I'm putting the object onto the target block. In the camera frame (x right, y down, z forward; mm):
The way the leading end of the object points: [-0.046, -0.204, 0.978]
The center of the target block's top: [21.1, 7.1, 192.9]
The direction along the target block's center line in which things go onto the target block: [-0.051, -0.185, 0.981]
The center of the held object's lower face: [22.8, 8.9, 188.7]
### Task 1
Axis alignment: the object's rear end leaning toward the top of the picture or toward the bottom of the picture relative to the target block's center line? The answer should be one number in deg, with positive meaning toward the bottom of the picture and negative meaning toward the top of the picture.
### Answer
1
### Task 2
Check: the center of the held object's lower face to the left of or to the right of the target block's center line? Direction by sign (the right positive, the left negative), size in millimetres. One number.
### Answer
1.5
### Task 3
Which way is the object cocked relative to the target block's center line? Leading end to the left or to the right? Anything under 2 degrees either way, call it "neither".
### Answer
neither
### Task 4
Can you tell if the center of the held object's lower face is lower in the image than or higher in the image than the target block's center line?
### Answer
lower
